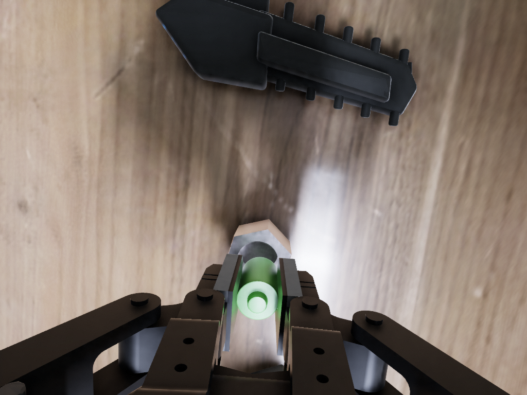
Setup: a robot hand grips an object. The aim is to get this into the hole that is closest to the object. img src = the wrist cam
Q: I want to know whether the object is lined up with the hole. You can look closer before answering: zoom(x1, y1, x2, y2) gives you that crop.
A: zoom(190, 230, 290, 330)
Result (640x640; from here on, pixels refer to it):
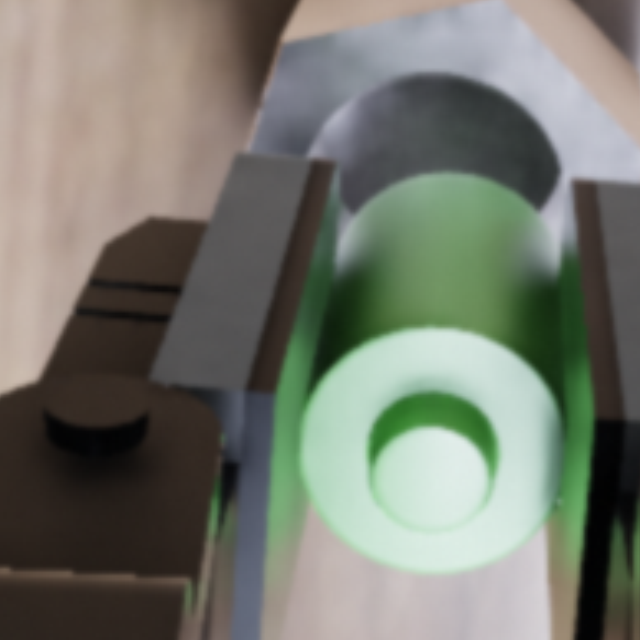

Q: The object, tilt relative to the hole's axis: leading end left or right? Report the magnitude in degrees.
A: left, 1°

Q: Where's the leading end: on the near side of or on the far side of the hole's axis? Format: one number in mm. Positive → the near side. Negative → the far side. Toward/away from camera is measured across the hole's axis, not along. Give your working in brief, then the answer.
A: Leading end at [449, 279], hole at [433, 201]
Gap along the axis ≈ 3.9 mm
Pushed straight in, it lands at [451, 261]
Its miss has a component of 56.1 px to the far side
Scale that way ≈ 13.58 px/mm
Offset = 56.1 / 13.58 = 4.1 mm
Final answer: -4.1

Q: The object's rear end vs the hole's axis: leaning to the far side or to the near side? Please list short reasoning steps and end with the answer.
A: If it were straight, the object would be seen about 19° from end-on
It's seen about 24° from end-on
Its rear end leans 24 - 19 = 5° to the far side, so its leading end points to the near side
Final answer: far side

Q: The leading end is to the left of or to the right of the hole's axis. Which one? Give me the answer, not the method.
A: right

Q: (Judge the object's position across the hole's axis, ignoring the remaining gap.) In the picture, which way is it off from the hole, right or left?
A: right
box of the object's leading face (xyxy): [334, 171, 564, 384]
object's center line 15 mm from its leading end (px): [440, 378]
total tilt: 6°
